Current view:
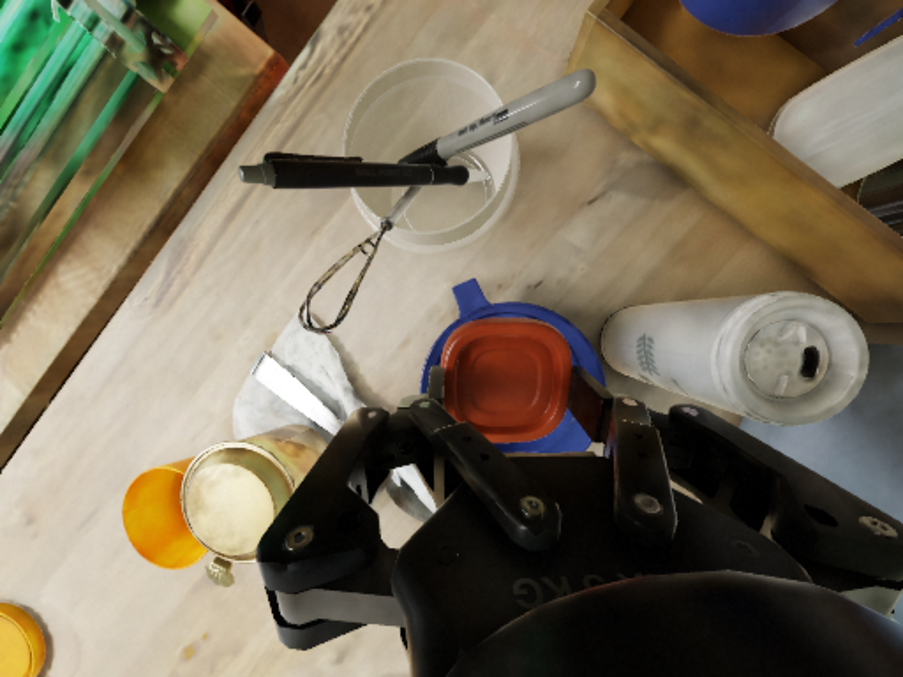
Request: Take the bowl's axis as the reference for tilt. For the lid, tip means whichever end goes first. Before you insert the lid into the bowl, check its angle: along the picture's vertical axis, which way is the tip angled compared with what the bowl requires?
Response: Up
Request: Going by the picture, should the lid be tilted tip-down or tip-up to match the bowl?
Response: tip-down
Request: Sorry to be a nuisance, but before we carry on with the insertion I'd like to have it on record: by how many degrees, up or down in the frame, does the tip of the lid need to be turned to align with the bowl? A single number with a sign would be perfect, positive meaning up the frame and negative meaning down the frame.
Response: -12°
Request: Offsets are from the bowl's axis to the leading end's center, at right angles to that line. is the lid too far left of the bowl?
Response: yes
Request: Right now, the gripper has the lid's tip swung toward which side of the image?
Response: Left
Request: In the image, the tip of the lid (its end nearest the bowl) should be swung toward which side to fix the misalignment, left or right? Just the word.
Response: right
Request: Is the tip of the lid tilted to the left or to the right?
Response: The tip is tilted to the left.
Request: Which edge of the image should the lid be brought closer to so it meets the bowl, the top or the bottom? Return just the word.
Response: bottom
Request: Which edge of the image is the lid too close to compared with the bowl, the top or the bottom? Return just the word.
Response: top
